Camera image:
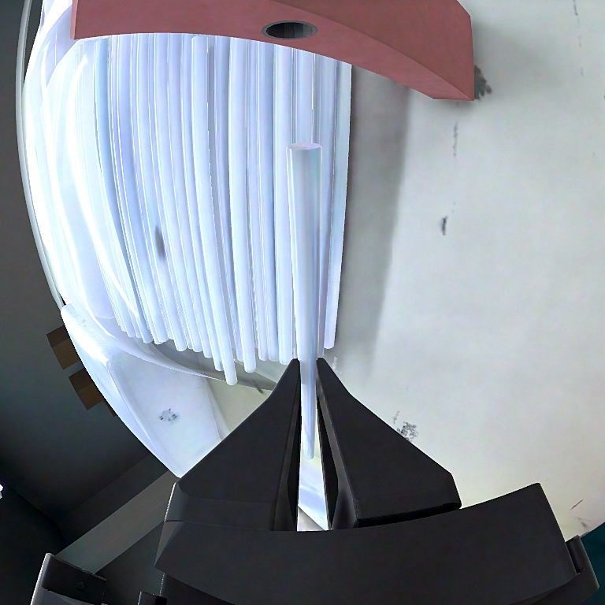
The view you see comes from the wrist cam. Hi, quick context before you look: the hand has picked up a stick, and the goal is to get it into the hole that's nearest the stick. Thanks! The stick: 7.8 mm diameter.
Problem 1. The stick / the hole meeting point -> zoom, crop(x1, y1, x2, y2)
crop(140, 0, 450, 310)
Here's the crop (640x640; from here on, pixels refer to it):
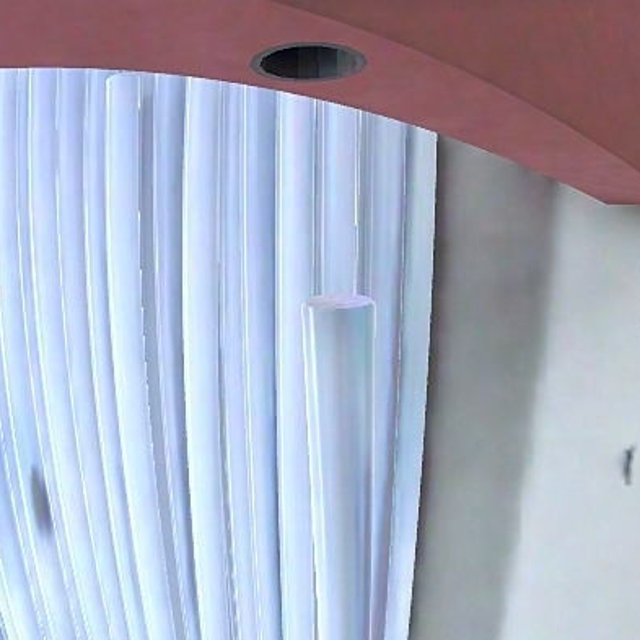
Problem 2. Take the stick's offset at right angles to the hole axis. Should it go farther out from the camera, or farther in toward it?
Farther in toward the camera, 7.3 mm.
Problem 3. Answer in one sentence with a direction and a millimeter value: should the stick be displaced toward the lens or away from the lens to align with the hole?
It should be displaced 7.3 mm toward the lens.
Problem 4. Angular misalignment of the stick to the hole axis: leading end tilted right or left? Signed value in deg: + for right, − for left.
-1
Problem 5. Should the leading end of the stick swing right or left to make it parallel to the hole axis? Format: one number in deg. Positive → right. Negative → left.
1
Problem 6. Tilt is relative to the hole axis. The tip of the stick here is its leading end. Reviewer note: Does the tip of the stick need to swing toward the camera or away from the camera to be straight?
The tip needs to swing 15° away from the camera.
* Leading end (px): (338, 300)
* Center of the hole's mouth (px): (308, 63)
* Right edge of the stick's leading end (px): (375, 300)
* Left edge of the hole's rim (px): (259, 66)
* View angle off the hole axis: 67 deg
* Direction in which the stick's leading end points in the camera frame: [-0.02, -0.72, -0.70]
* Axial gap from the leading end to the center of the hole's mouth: 24.7 mm
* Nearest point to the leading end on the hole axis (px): (313, 299)
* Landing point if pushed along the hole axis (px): (334, 87)
